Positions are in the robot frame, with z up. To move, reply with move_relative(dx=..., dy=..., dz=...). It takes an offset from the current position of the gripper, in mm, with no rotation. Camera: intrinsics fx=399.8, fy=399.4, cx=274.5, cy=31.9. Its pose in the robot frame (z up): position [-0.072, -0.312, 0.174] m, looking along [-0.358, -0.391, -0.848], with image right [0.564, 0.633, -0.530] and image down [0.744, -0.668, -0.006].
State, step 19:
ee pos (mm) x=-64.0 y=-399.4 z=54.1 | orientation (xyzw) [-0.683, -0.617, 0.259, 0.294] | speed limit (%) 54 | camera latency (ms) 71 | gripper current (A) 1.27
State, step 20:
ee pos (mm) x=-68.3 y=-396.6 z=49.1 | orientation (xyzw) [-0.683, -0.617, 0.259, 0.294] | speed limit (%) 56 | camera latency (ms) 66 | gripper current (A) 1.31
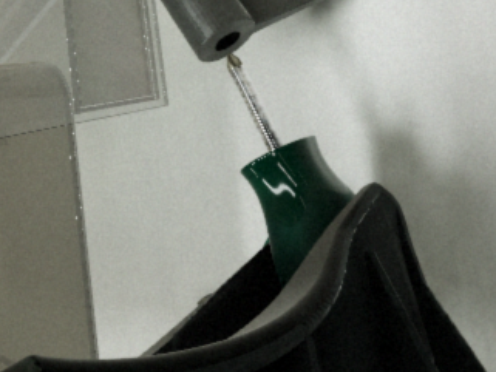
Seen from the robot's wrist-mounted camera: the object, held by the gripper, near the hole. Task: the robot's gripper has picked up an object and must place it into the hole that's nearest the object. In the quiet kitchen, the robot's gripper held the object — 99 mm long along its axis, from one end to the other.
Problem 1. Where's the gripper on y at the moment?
-396.6 mm
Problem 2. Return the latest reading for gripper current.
1.31 A
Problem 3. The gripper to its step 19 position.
move_relative(dx=4.3, dy=-2.8, dz=5.0)
